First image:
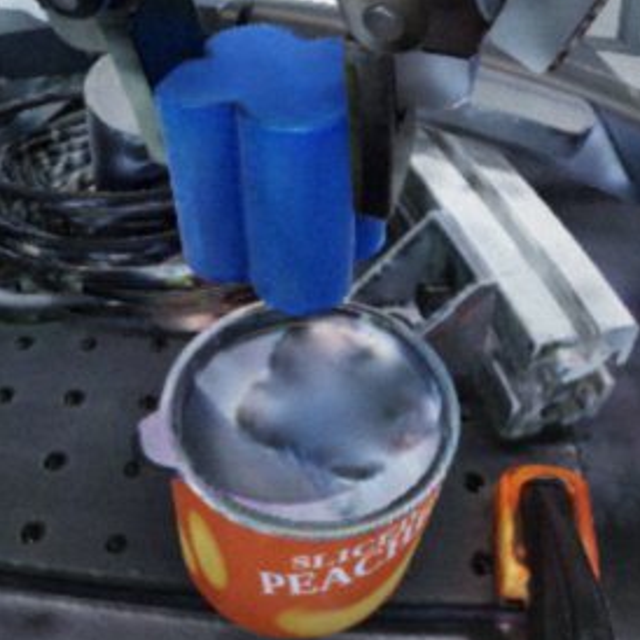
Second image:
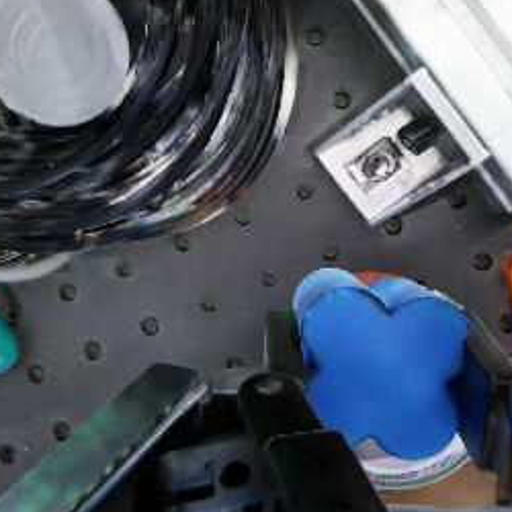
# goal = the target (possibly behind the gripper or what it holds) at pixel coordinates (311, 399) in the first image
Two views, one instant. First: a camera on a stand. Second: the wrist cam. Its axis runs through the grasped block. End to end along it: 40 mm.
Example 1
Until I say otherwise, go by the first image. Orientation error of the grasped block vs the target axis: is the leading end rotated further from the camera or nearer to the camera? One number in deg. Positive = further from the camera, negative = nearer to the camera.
2
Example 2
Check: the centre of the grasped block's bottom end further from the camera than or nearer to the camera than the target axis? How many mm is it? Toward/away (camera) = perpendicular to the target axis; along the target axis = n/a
23 mm further
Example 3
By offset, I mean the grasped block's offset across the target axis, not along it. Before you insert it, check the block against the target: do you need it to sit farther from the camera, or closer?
Closer
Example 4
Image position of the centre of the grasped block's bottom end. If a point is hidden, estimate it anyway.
(285, 242)
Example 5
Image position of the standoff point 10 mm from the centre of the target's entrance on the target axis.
(314, 367)
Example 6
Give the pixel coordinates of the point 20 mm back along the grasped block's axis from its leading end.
(281, 161)
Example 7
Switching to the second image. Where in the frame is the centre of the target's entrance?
(392, 387)
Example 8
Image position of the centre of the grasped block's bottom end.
(356, 338)
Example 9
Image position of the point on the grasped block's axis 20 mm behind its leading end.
(367, 354)
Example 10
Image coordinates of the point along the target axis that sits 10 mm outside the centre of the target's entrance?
(399, 396)
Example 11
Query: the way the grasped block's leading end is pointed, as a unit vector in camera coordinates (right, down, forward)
[0.08, -0.13, 0.99]
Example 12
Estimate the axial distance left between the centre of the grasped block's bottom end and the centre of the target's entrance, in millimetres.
23
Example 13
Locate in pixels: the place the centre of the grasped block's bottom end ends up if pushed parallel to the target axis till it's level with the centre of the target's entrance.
(346, 325)
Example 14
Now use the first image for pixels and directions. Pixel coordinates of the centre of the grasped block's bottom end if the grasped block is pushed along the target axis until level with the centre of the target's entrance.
(285, 320)
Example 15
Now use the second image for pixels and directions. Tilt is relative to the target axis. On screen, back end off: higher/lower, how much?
Lower, 2°
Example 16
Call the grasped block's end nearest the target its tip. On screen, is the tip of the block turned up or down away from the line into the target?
up
